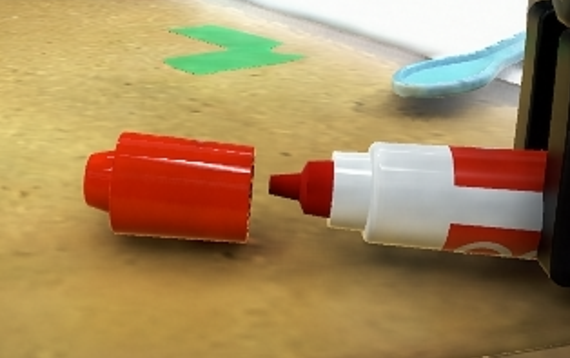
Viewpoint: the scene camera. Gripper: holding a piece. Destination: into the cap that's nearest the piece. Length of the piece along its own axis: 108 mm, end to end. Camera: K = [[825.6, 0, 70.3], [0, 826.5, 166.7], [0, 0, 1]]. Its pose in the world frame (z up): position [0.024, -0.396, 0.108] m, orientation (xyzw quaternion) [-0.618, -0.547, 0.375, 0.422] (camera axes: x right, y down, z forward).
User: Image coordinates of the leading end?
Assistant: (269,184)
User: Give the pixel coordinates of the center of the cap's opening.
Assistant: (251,194)
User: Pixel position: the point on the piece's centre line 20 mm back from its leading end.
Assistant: (394,194)
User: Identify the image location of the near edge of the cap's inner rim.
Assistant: (250,195)
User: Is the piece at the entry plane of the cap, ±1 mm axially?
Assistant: No
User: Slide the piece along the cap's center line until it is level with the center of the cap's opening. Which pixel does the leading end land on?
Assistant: (252,183)
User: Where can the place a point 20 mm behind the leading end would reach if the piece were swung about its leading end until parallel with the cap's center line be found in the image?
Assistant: (394,195)
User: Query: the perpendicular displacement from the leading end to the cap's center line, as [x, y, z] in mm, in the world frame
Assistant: [0.4, -0.2, -2.0]
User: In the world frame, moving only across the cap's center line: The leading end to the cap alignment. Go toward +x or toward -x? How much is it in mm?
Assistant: 0.4 mm +x
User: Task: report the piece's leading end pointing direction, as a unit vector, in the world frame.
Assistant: [-0.36, -0.93, -0.01]
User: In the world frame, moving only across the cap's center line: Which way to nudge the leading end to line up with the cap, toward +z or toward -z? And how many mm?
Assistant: 2.0 mm -z
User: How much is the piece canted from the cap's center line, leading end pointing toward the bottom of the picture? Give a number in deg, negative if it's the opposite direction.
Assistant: +1
